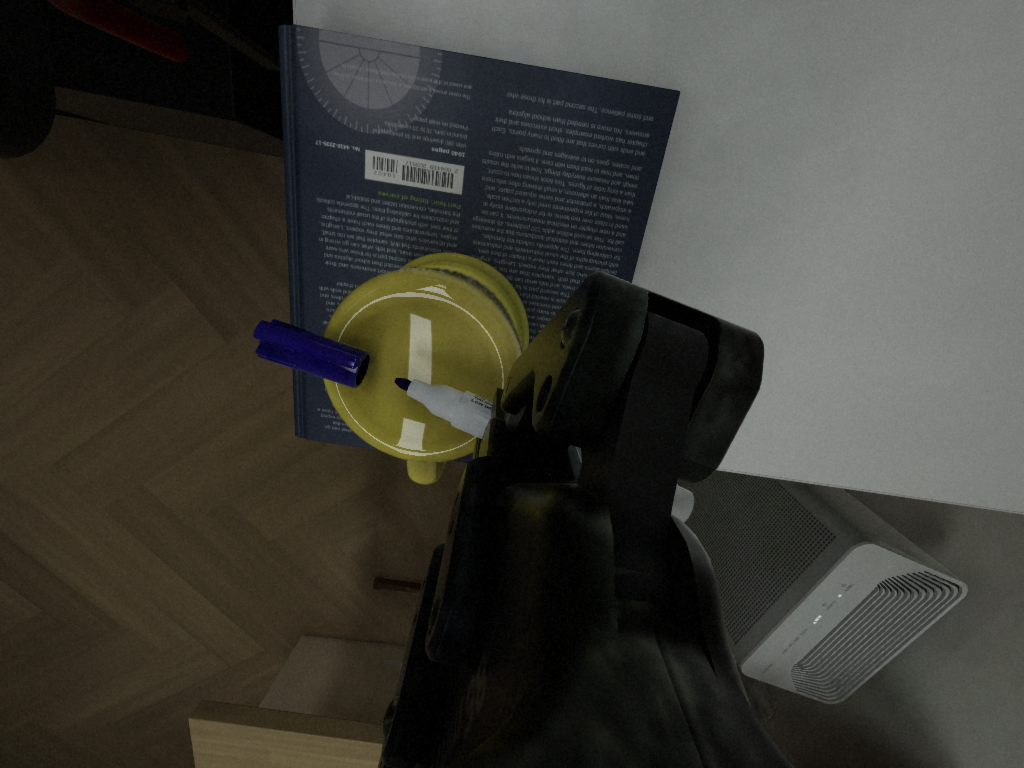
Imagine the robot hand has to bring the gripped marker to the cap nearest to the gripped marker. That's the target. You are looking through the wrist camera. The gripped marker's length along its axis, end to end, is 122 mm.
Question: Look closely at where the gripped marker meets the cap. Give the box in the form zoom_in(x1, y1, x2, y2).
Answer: zoom_in(340, 280, 500, 440)
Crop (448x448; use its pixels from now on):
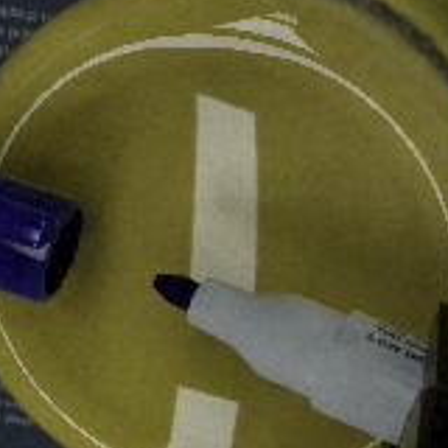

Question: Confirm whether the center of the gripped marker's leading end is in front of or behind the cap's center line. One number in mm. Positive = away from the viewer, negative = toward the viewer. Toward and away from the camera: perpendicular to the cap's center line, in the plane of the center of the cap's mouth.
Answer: -2

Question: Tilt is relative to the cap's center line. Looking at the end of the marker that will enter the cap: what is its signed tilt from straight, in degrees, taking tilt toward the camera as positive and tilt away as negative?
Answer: -11°

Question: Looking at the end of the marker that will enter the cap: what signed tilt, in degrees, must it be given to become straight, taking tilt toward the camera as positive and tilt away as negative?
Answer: 11°

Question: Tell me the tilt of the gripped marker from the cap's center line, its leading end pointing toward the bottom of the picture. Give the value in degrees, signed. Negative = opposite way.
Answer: -5
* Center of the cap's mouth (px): [63, 252]
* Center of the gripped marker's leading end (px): [153, 279]
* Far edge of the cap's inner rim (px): [73, 256]
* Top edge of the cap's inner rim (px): [79, 209]
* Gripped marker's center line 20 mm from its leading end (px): [279, 335]
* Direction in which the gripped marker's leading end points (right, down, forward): [-0.92, -0.39, 0.08]
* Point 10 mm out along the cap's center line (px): [132, 275]
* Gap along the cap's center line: 13 mm
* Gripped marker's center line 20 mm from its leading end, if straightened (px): [288, 324]
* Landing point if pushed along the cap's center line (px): [61, 249]
